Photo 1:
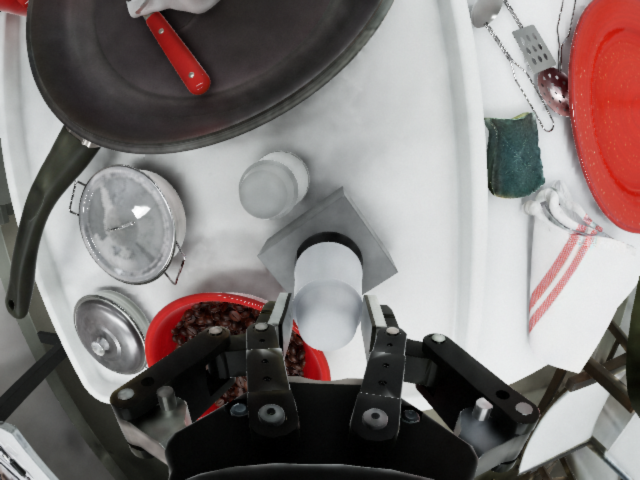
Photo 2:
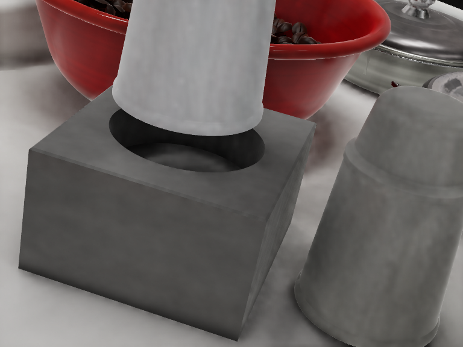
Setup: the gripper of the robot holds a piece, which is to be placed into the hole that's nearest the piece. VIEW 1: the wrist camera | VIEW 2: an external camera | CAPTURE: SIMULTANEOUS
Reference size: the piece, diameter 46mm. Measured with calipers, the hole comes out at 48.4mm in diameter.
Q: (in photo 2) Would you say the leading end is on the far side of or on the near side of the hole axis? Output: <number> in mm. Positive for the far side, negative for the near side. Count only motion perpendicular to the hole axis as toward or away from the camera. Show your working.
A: Photo 2: leading end at (187, 102), hole at (187, 134)
Photo 1: leading end at (328, 273), hole at (328, 264)
Let g be the gap along the axis, d the offset away from photo 2's camera, and s the offset to the right in photo 2
s ≈ -1.8 mm
In photo 2 it looks 9.3 mm out along the axis: 0.91 g + 0.42 d = 9.3
In photo 1 it looks 0.0 mm across the axis (right is positive): -0.62 d - 0.78 s = 0.0
Solving: g = 9.2 mm, d = 2.3 mm
Answer: 2.3
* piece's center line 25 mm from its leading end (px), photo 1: (328, 290)
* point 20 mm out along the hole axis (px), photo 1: (328, 276)
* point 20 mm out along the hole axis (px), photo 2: (199, 73)
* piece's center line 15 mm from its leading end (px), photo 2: (195, 56)
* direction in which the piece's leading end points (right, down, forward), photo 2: [-0.18, 0.87, 0.45]
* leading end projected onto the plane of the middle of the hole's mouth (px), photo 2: (182, 129)
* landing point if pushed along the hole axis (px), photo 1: (328, 268)
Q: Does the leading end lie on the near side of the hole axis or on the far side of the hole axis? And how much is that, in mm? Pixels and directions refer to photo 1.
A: 2.9 mm to the far side
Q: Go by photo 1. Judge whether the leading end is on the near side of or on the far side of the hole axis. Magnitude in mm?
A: 2.9 mm to the far side
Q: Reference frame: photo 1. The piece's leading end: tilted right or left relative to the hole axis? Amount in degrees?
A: 0°
